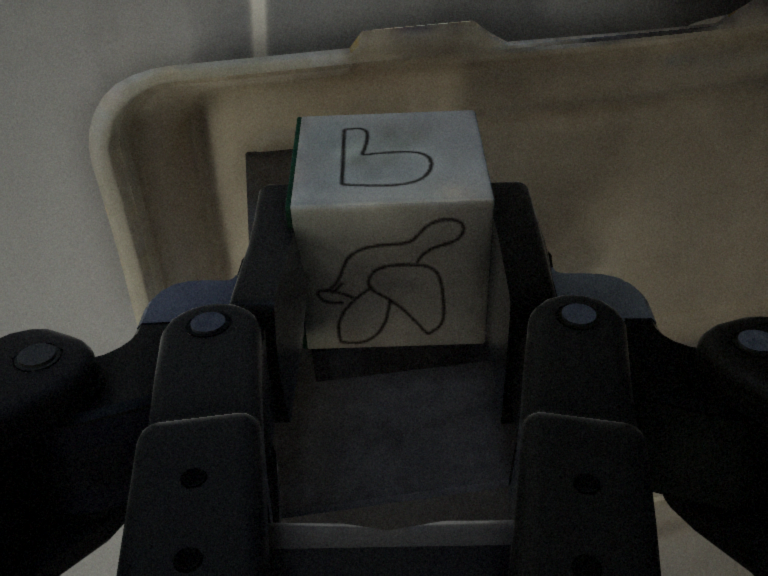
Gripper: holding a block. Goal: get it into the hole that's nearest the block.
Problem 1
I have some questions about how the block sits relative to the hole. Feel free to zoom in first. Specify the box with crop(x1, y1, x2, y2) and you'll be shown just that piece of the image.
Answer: crop(200, 30, 560, 390)
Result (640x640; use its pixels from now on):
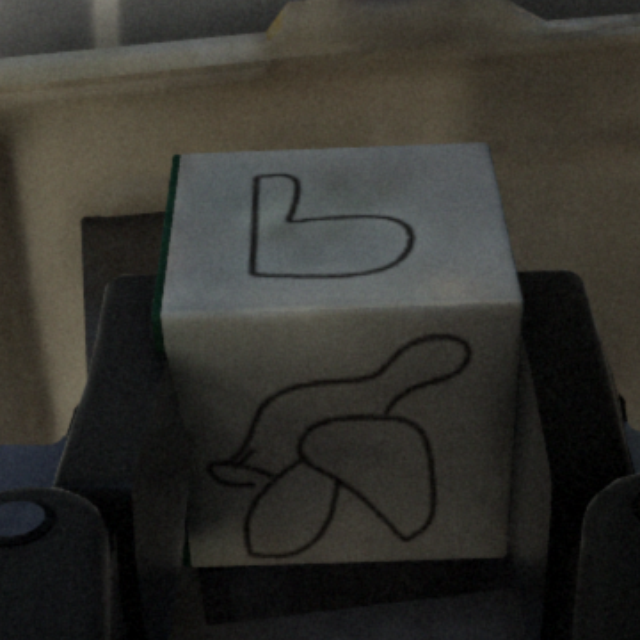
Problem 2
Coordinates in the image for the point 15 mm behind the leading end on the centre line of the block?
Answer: (336, 351)
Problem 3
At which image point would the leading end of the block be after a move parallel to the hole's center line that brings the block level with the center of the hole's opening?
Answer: (343, 516)
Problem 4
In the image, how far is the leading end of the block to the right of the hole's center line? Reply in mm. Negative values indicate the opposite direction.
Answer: -0.1
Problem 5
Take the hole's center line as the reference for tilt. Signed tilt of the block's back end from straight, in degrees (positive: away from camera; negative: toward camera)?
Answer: -4°
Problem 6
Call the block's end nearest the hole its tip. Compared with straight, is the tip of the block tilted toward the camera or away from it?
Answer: The tip is tilted 4° away from the camera.
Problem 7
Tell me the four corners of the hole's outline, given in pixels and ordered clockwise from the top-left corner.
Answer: (180, 452), (462, 421), (531, 586), (202, 626)
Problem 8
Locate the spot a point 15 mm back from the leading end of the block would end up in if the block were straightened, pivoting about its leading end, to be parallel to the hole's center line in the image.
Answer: (338, 344)
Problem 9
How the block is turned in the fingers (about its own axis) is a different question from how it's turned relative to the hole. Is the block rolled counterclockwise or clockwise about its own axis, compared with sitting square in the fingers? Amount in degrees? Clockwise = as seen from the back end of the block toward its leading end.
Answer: 1° counterclockwise
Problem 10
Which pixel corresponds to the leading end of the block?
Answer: (341, 469)
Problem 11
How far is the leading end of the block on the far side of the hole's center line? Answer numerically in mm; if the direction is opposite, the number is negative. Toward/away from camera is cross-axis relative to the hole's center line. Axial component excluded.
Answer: -0.4
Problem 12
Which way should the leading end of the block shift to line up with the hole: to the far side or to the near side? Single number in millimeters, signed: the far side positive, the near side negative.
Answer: +0.4
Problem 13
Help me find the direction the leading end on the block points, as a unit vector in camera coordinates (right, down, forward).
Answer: [0.04, 0.77, 0.63]
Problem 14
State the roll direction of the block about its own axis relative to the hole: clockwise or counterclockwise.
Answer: clockwise
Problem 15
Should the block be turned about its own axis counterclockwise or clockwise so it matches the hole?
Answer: counterclockwise
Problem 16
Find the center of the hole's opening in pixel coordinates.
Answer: (344, 514)
